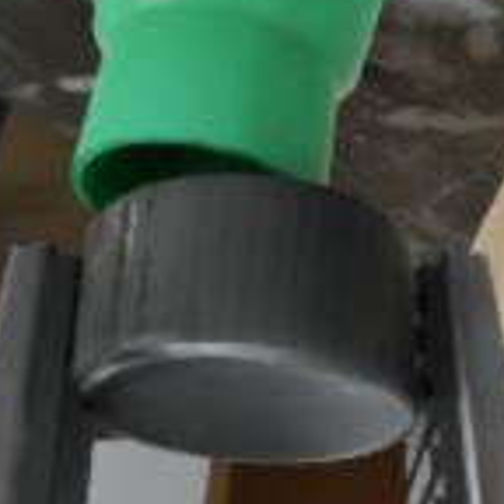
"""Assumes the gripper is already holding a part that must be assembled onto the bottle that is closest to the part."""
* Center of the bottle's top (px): (195, 202)
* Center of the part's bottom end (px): (249, 250)
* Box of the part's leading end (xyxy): [89, 172, 413, 313]
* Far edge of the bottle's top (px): (188, 254)
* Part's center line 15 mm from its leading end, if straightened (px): (227, 389)
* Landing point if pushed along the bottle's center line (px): (252, 227)
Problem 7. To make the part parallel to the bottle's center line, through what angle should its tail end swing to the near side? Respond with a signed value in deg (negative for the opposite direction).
-1
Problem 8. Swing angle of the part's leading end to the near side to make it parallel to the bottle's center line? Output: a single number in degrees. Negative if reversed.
1
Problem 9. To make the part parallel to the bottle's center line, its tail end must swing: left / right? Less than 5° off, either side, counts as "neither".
Left
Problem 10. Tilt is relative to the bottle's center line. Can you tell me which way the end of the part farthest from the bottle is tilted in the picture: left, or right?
Right
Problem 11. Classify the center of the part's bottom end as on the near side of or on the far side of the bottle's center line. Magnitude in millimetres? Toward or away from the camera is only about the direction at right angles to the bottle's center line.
Far side, 3.4 mm
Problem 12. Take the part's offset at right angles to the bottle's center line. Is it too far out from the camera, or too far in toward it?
Too far out from the camera, 3.4 mm.
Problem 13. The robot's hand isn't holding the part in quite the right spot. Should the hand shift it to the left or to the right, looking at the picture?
It should shift it to the left.
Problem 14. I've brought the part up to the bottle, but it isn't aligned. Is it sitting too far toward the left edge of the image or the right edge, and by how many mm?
The right edge, 6.7 mm
